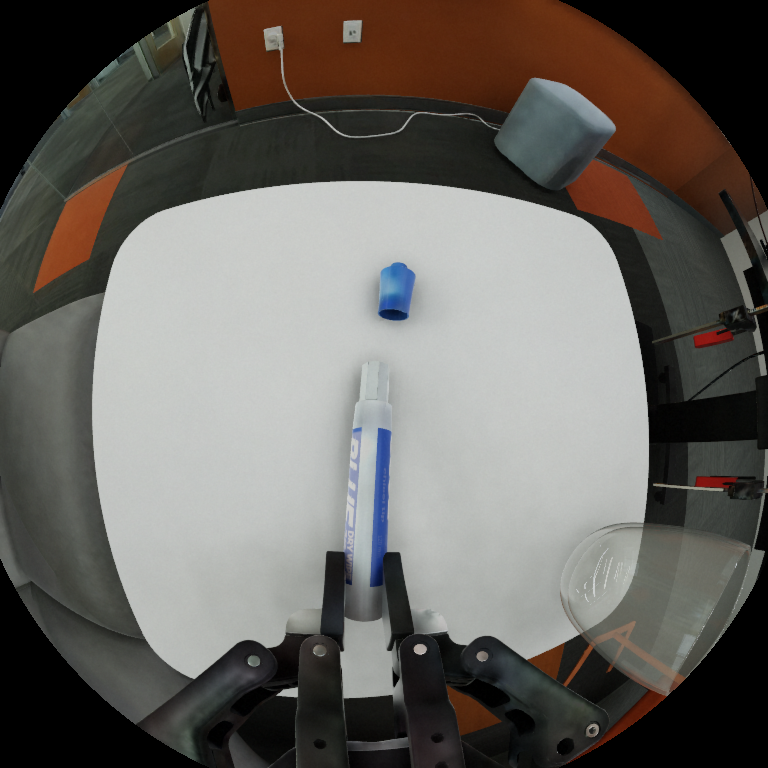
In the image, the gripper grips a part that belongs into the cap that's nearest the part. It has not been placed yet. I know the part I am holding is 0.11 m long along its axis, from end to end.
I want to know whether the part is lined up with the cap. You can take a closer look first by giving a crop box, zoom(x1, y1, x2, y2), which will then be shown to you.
zoom(250, 250, 490, 490)
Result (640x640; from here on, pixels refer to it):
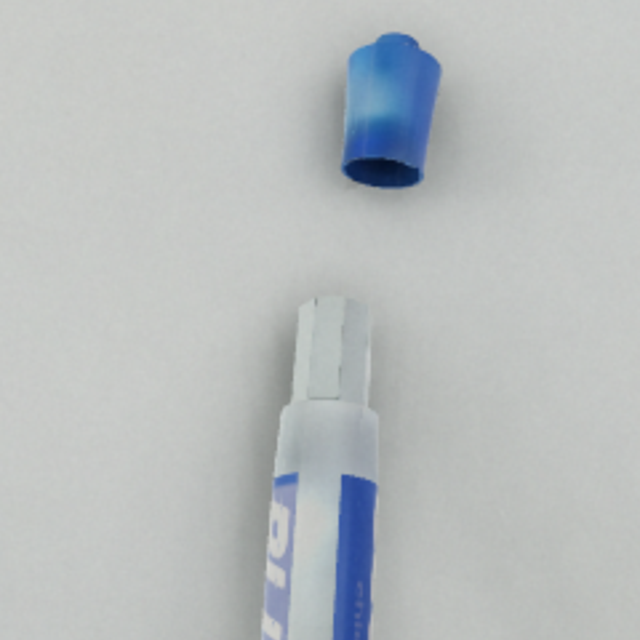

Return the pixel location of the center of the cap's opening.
(382, 173)

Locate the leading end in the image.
(336, 312)

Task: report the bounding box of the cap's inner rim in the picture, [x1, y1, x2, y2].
[344, 157, 419, 187]

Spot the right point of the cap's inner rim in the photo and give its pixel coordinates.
(419, 178)

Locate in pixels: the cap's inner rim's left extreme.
(344, 168)

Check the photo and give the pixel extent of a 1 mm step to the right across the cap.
5.3

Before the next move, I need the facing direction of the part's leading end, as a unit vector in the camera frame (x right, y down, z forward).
[0.05, -0.92, 0.38]

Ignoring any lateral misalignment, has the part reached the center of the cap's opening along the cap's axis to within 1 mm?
No

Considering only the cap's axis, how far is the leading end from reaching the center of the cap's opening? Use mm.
28 mm

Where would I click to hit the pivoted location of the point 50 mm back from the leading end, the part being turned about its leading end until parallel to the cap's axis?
(300, 599)

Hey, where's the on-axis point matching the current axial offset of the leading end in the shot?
(364, 320)

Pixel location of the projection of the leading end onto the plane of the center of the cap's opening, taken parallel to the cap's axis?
(355, 163)

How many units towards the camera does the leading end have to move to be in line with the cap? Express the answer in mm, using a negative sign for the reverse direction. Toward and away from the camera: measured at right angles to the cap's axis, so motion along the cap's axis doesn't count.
-3

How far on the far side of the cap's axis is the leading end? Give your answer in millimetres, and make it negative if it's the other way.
-3

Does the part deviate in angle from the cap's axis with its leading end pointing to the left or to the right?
Left

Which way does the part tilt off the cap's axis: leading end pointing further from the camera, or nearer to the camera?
Further

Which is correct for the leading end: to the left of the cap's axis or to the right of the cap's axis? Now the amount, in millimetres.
Left, 5 mm

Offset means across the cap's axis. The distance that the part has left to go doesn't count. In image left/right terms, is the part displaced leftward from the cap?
Yes
